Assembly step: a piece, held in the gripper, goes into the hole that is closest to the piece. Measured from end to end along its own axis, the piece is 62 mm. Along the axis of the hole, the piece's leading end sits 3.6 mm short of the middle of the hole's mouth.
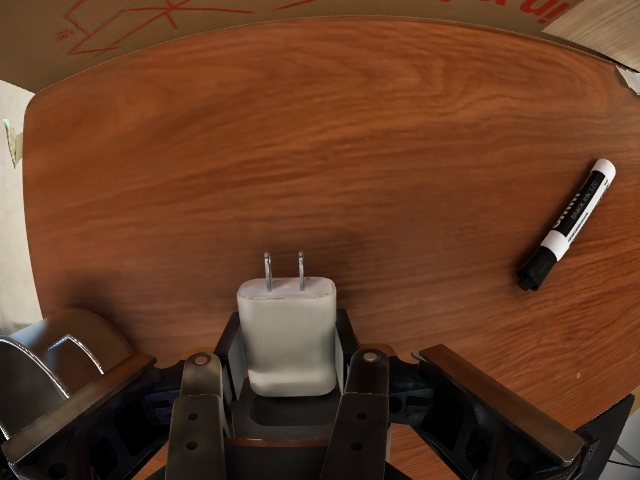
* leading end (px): (293, 380)
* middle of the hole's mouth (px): (300, 406)
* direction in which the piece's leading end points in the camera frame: [0.02, 0.97, 0.24]
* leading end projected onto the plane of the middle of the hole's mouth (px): (293, 386)
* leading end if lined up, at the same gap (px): (299, 399)
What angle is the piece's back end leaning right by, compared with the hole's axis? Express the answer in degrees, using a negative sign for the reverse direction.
0
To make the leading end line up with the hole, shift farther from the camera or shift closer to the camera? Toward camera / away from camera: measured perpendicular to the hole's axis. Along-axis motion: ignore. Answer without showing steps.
closer
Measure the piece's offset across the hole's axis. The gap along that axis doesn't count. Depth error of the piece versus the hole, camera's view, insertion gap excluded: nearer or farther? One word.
farther
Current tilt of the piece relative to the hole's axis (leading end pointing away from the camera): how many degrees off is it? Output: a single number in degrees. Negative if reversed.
8
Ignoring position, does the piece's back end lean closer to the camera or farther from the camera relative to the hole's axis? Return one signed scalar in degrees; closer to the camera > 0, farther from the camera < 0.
8
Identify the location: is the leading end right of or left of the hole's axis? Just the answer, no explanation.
left
